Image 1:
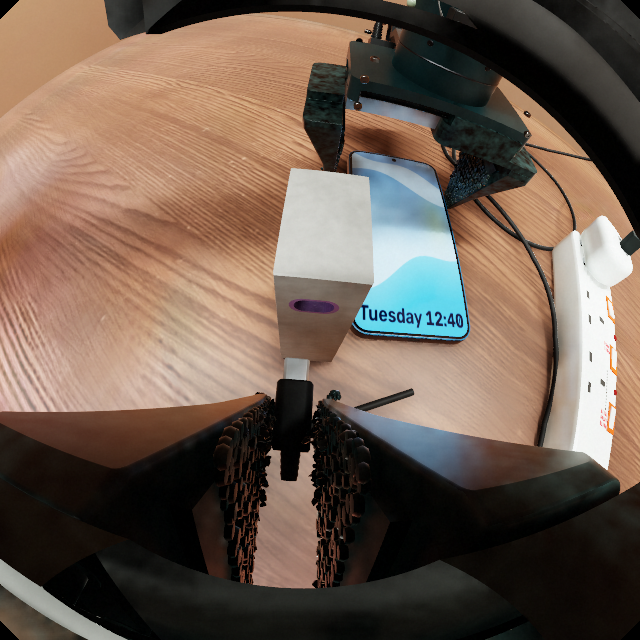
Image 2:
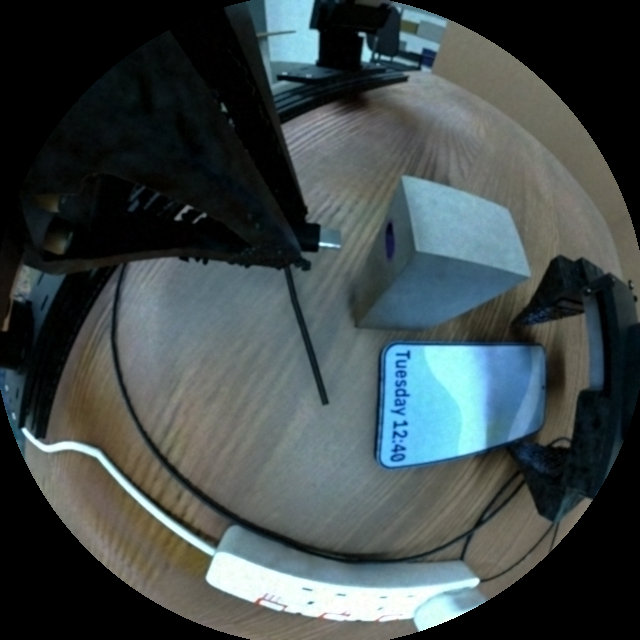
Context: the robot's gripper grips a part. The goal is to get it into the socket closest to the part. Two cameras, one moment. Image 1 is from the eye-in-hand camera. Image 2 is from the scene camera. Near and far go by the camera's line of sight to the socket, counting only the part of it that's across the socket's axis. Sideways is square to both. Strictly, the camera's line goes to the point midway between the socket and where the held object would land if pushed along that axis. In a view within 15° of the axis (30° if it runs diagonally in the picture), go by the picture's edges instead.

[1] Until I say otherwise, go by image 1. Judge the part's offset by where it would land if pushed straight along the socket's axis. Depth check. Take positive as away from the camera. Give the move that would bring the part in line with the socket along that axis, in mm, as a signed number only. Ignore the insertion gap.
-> -8.7
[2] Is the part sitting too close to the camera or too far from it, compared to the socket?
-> Too far
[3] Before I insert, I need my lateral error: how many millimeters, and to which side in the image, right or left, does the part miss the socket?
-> 4.1 mm, left
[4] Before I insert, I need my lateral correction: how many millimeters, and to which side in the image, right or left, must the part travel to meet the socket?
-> 4.1 mm, right
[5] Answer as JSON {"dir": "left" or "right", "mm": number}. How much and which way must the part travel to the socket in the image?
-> {"dir": "right", "mm": 4.1}
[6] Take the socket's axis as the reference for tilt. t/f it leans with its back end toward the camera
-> true
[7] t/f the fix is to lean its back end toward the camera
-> false
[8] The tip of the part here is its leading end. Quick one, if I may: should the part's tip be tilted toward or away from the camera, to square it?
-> Toward
